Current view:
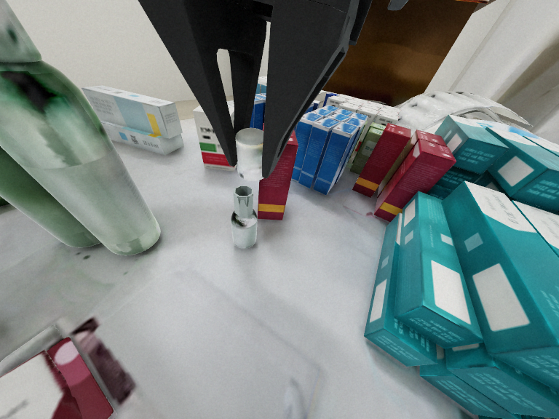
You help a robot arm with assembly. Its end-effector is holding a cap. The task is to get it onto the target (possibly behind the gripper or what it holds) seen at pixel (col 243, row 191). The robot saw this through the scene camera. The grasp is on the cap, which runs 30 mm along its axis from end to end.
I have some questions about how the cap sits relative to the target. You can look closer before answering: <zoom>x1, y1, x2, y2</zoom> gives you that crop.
<zoom>170, 90, 310, 230</zoom>
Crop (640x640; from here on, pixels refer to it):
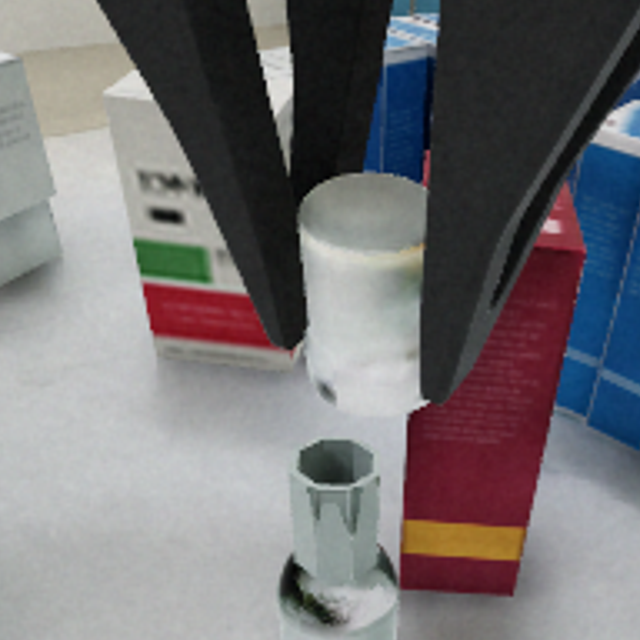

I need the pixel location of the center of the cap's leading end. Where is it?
(380, 371)

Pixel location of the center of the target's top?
(335, 462)

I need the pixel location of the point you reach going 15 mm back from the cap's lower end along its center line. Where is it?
(376, 299)

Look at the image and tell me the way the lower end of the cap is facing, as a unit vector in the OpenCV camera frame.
[-0.09, 0.50, 0.86]

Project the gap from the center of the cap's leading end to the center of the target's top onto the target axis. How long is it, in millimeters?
22.3 mm

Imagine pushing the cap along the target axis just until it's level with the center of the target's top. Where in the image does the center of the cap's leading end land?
(378, 477)

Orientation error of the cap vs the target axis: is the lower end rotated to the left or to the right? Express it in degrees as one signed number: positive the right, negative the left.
4

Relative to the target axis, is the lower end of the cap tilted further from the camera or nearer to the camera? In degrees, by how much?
15° further

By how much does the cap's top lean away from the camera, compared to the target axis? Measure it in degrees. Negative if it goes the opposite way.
-15

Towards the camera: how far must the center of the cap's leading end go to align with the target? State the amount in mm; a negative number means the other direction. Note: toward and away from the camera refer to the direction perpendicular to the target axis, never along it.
-4.4

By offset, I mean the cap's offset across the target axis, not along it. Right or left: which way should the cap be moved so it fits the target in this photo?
left

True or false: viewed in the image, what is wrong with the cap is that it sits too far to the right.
True
